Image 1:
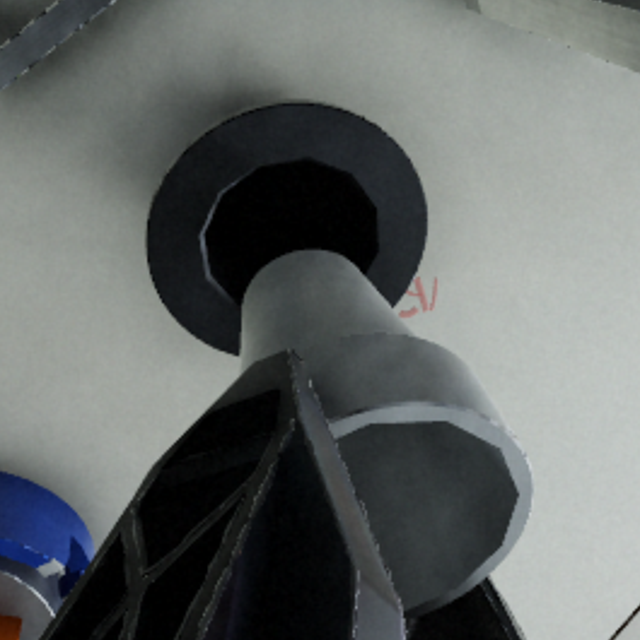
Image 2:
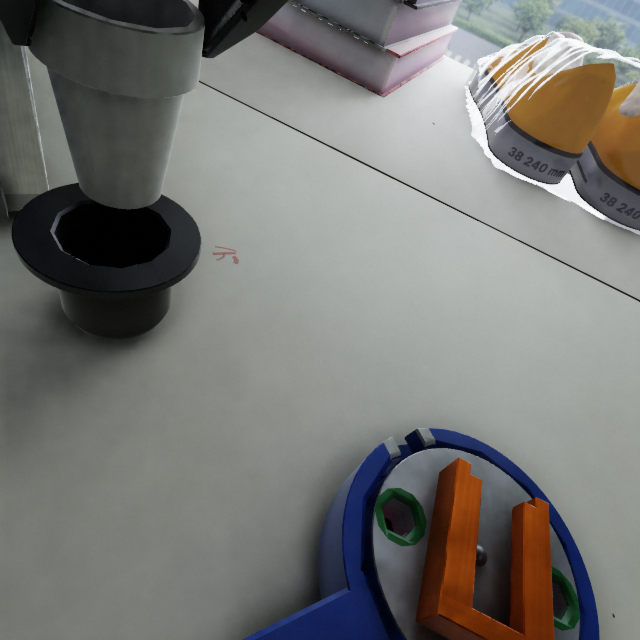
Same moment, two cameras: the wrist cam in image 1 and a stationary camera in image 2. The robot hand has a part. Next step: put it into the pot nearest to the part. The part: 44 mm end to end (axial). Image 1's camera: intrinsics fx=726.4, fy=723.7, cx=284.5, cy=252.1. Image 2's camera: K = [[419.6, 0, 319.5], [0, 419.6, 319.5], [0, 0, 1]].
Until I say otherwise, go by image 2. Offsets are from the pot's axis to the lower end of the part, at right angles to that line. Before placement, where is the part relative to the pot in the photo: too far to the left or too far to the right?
It's too far to the right.
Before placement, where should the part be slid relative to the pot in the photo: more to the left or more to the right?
It should be slid more to the left.
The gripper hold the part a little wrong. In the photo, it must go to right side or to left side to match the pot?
Left side
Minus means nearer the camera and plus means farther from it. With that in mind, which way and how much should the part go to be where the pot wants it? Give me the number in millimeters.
+1 mm
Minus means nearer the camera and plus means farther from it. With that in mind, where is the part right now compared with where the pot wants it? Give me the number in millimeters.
-1 mm
